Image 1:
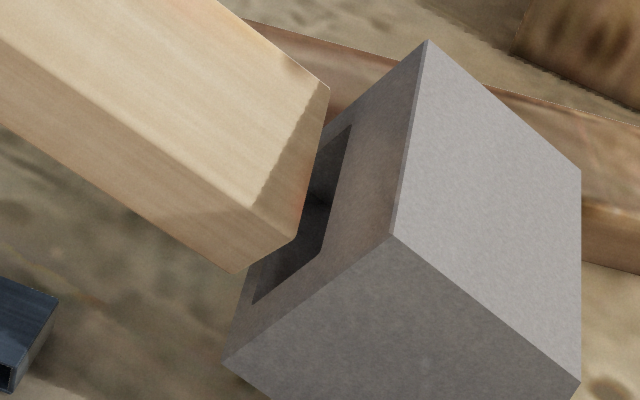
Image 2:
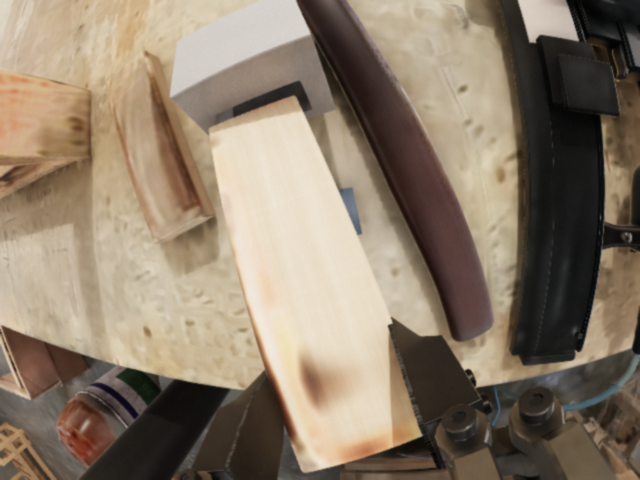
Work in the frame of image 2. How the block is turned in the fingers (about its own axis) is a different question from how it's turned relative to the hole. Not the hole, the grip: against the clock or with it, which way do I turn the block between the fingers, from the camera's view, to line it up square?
against
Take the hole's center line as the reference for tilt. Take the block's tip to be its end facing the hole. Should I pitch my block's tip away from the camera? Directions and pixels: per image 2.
No.
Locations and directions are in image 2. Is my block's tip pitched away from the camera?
Yes.
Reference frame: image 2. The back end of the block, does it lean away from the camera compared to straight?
No
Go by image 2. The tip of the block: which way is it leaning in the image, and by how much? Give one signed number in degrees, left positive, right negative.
5°
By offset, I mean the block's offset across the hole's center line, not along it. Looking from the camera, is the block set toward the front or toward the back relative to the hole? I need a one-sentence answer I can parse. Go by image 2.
It is set toward the back.
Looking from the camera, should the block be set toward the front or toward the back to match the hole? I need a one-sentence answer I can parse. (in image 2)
It should be set toward the front.
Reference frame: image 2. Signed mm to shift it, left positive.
-5 mm
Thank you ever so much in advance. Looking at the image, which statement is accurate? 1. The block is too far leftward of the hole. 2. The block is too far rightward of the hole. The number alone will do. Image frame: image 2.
1
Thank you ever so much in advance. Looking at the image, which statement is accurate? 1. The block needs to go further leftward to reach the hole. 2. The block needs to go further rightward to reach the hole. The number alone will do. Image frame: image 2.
2
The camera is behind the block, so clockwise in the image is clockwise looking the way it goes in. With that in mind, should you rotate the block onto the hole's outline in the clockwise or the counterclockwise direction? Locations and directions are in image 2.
Rotate it in the counterclockwise direction.
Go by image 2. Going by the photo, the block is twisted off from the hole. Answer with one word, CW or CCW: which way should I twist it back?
CCW
